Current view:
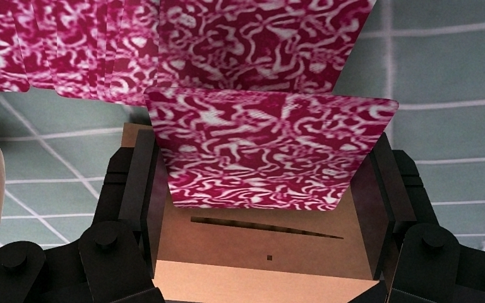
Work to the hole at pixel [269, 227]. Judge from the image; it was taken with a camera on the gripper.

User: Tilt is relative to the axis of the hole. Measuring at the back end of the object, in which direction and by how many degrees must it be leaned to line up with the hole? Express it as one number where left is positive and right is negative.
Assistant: -13.0°
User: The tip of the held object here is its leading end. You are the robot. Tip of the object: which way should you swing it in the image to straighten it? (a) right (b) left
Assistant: b
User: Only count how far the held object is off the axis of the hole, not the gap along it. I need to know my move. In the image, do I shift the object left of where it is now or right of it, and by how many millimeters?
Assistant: Right of it, 7 mm
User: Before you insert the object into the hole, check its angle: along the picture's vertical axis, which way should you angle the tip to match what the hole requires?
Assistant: Down
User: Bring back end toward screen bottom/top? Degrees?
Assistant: Toward screen top, 7.5°
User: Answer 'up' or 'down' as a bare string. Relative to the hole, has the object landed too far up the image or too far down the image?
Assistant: up
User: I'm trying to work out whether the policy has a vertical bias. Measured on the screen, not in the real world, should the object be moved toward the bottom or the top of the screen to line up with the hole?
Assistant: Bottom
